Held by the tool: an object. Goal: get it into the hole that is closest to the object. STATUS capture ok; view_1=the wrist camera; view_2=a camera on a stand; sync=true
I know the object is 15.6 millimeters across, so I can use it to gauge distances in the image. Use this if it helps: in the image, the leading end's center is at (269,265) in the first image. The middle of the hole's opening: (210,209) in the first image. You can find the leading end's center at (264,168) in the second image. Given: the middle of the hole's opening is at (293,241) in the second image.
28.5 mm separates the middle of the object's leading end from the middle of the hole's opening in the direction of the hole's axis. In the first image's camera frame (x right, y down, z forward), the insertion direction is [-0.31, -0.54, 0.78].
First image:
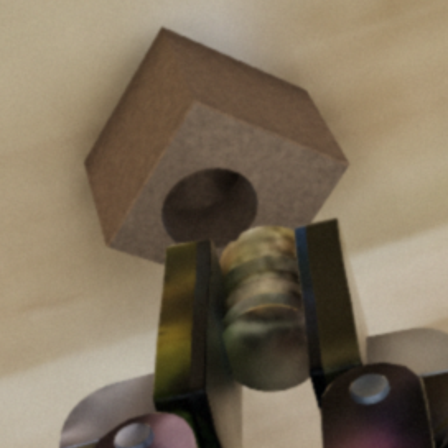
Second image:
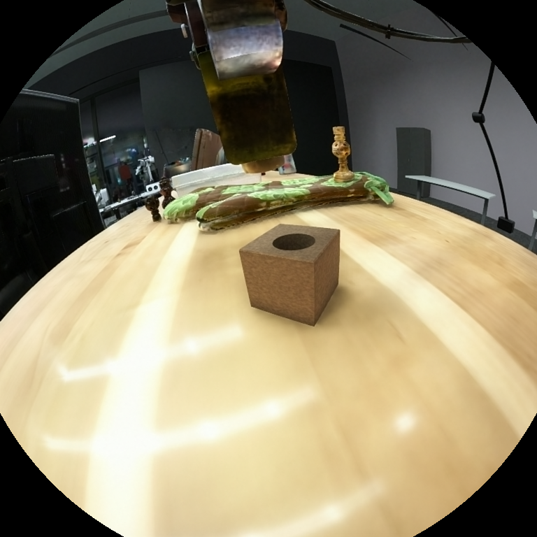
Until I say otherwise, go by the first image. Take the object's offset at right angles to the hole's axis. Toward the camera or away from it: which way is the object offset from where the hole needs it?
Toward
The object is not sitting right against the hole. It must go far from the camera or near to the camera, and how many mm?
Far from the camera, by 6.5 mm.
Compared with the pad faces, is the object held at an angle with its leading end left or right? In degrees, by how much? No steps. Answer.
Left, 0.4°
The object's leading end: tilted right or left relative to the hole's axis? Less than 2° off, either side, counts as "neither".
Right
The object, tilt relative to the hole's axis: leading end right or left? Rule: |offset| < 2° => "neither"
Right
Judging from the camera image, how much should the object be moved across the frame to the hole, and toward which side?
5.3 mm toward the left
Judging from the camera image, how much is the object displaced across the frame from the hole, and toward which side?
5.3 mm toward the right
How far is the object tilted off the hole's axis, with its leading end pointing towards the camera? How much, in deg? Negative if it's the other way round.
-8.0
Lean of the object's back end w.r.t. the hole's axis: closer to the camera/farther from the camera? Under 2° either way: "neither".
Closer
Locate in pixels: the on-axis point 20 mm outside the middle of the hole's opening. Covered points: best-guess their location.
(237,277)
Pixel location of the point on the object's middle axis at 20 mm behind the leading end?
(273,341)
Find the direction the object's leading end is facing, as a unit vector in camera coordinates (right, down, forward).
[-0.10, -0.49, 0.87]
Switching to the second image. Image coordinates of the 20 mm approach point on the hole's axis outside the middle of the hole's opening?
(289,189)
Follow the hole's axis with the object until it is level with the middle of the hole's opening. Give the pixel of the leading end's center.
(273,240)
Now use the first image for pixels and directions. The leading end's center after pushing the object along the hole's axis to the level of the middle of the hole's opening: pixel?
(227,169)
